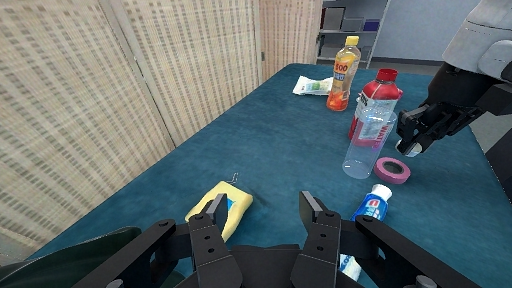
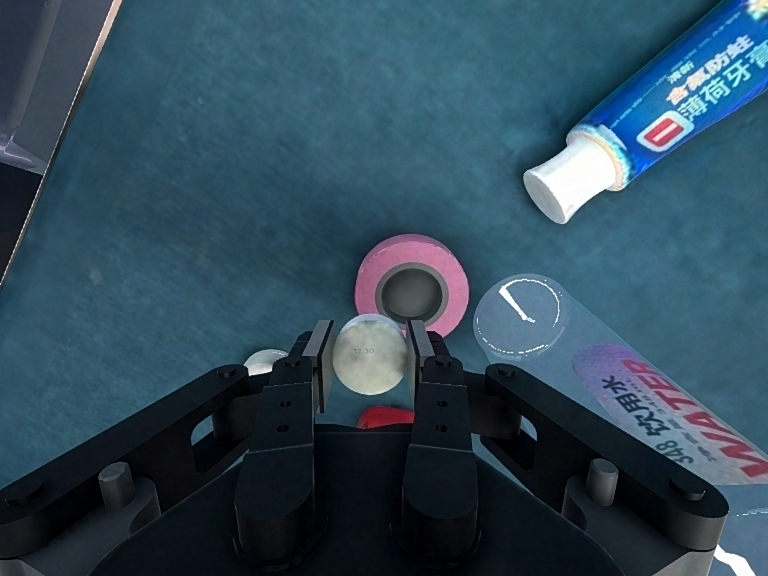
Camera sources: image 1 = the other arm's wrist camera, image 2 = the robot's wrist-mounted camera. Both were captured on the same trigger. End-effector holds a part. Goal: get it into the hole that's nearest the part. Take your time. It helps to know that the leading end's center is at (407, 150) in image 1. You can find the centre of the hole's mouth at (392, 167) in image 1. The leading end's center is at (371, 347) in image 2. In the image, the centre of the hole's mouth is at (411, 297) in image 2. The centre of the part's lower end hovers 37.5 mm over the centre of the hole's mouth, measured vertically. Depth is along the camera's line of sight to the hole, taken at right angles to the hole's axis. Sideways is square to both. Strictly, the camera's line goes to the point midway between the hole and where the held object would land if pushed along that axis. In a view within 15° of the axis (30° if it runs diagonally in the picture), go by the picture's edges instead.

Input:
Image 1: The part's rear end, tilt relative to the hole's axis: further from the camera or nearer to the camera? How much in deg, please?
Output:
Nearer, 10 degrees
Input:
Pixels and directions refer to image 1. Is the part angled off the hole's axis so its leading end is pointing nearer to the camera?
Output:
No
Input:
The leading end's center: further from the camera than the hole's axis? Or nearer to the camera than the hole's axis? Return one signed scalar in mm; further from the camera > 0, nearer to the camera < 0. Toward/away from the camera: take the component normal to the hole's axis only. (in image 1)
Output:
22.3
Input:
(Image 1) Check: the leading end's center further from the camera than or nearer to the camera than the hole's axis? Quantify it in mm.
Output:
Further, 22.3 mm
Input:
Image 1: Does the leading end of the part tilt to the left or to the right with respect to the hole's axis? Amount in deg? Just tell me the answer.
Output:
Left, 13 degrees
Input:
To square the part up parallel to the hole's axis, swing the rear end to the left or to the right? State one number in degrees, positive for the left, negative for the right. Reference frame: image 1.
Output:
13
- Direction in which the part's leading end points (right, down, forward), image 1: [0.02, 0.57, 0.82]
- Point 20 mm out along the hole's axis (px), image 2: (415, 313)
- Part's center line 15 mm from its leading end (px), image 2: (370, 356)
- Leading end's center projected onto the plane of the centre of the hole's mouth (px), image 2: (372, 312)
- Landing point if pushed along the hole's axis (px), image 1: (399, 163)
